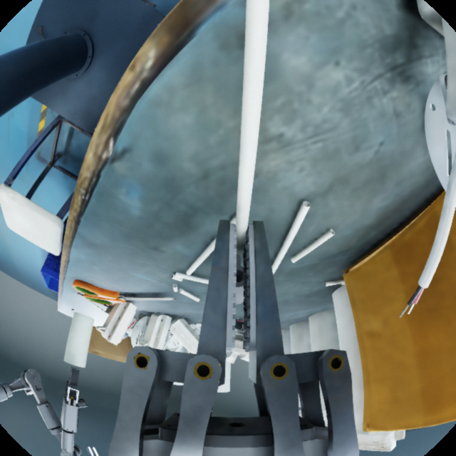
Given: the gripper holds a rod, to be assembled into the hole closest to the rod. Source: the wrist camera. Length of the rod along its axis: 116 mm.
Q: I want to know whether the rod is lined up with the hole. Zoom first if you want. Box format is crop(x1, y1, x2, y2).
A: crop(170, 200, 290, 320)
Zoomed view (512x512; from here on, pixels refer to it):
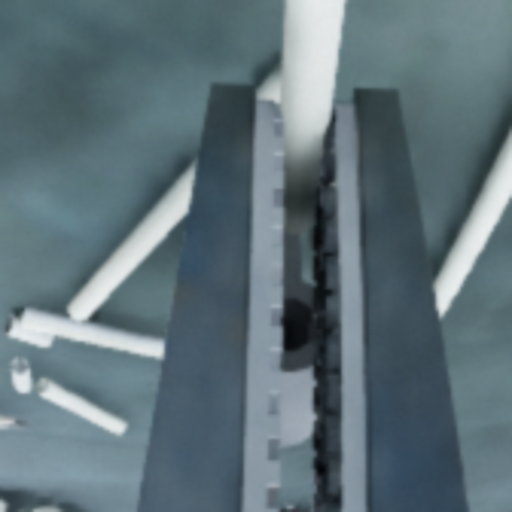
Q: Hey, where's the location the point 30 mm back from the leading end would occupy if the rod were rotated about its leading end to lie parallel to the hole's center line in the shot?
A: (304, 50)
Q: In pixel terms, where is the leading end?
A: (294, 216)
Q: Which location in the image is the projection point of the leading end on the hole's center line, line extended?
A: (294, 192)
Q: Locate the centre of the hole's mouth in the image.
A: (286, 323)
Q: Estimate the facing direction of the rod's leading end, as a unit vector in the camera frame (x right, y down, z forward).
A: [-0.01, 0.62, 0.78]
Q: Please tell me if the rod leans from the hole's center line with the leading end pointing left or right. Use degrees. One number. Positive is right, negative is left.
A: -1
